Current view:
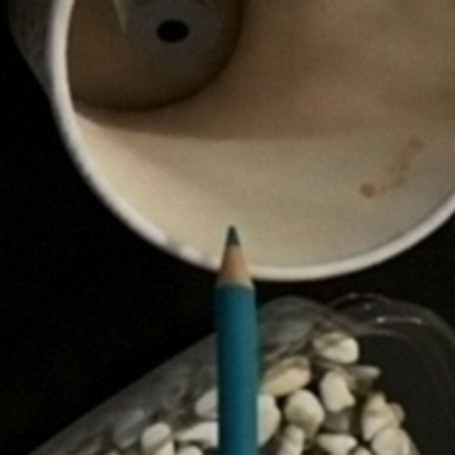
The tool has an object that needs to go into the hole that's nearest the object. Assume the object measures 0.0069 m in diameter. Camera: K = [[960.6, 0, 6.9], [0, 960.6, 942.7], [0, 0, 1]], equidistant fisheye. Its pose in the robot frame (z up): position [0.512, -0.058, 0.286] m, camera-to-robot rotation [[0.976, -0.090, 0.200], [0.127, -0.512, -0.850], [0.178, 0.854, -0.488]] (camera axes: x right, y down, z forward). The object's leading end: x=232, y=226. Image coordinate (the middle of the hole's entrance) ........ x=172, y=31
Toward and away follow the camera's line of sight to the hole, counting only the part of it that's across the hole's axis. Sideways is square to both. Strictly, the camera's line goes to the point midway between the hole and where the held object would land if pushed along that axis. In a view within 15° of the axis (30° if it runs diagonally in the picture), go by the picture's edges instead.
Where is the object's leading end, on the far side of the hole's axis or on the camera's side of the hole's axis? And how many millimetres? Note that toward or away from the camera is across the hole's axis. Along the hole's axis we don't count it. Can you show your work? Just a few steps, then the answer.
Leading end at x=232, y=226, hole at x=172, y=31
Gap along the axis ≈ 74.7 mm
Pushed straight in, it lands at x=161, y=2
Its miss has a component of 30.5 px towards the camera
Scale that way ≈ 3.22 px/mm
Offset = 30.5 / 3.22 = 9.5 mm
Answer: 9.5 mm to the camera's side

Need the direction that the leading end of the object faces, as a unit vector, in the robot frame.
[0.07, 0.68, -0.73]

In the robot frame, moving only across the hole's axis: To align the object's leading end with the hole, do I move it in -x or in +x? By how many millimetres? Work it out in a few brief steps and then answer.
Move right ≈ 0.3 mm, along [0.85, 0.46, 0.27]
Move away from the camera ≈ 9.5 mm, along [0.53, -0.73, -0.43]
x: 0.3 × 0.85 + 9.5 × 0.53 = 5.3 mm
Answer: 5.3 mm +x

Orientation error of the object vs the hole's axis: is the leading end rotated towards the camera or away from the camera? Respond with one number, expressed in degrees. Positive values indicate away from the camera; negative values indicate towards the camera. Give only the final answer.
-9

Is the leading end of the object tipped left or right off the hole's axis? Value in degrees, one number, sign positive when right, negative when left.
10

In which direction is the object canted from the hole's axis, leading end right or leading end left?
right

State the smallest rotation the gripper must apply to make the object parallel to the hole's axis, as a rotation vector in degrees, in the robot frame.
[-13, 4, 2]

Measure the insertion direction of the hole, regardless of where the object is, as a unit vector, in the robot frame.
[0.00, 0.50, -0.86]

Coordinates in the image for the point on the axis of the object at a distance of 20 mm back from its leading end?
x=235, y=319

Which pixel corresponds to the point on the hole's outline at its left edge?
x=156, y=34

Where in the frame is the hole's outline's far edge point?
x=176, y=42

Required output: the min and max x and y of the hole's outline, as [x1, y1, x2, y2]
[155, 19, 189, 43]

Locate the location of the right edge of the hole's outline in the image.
x=189, y=27

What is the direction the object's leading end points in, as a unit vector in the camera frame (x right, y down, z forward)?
[0.03, -0.98, -0.21]

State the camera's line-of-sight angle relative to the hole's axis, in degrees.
38
